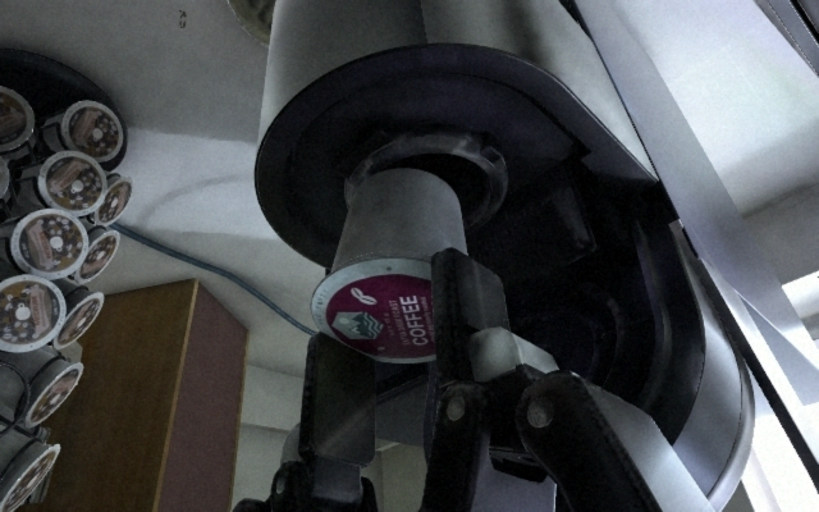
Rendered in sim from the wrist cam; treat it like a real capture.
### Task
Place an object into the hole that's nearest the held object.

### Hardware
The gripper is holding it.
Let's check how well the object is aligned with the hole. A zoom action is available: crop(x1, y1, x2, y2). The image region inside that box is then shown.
crop(240, 90, 530, 380)
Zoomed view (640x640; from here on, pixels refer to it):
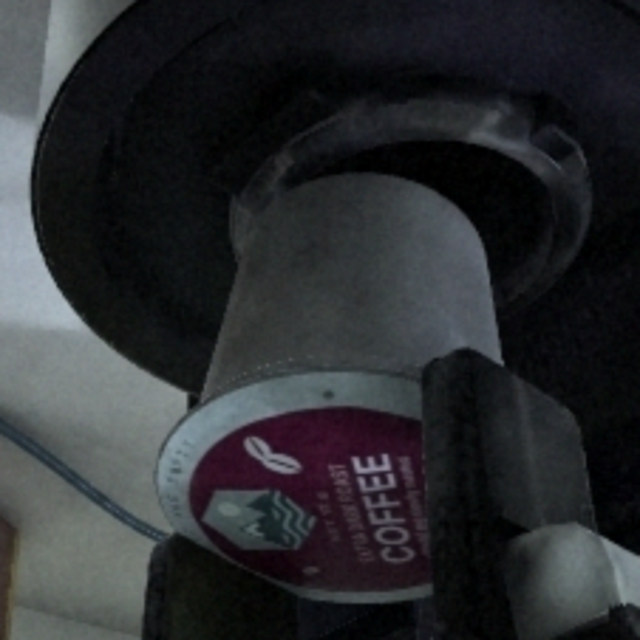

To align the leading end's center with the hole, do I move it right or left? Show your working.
Leading end at x=365, y=266, hole at x=414, y=247
Gap along the axis ≈ 5.3 mm
Pushed straight in, it lands at x=362, y=240
Its miss has a component of 50.9 px left
Scale that way ≈ 6.36 px/mm
Offset = 50.9 / 6.36 = 8.0 mm
Answer: right

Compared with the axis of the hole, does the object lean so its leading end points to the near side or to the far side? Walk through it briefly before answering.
If it were straight, the object would be seen about 50° from end-on
It's seen about 43° from end-on
Its tail end leans 50 - 43 = 7° to the near side, so its leading end points to the far side
Answer: far side

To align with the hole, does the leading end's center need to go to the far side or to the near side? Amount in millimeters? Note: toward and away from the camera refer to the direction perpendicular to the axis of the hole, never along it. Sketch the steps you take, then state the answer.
Leading end at x=365, y=266, hole at x=414, y=247
Gap along the axis ≈ 5.3 mm
Pushed straight in, it lands at x=362, y=240
Its miss has a component of 13.5 px to the near side
Scale that way ≈ 4.18 px/mm
Offset = 13.5 / 4.18 = 3.2 mm
Answer: far side, 3.2 mm

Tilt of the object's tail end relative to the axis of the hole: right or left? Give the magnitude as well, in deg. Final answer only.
left, 6°

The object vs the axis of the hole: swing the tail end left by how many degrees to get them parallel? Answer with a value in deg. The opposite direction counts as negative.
-6

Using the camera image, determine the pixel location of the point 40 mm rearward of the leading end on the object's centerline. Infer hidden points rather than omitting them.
x=352, y=472

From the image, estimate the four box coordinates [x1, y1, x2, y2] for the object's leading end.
[244, 169, 486, 349]

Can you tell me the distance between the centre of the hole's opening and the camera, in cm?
18.8 cm

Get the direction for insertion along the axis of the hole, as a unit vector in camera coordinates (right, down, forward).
[-0.08, -0.81, 0.58]

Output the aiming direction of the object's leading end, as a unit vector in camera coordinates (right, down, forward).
[0.04, -0.74, 0.68]
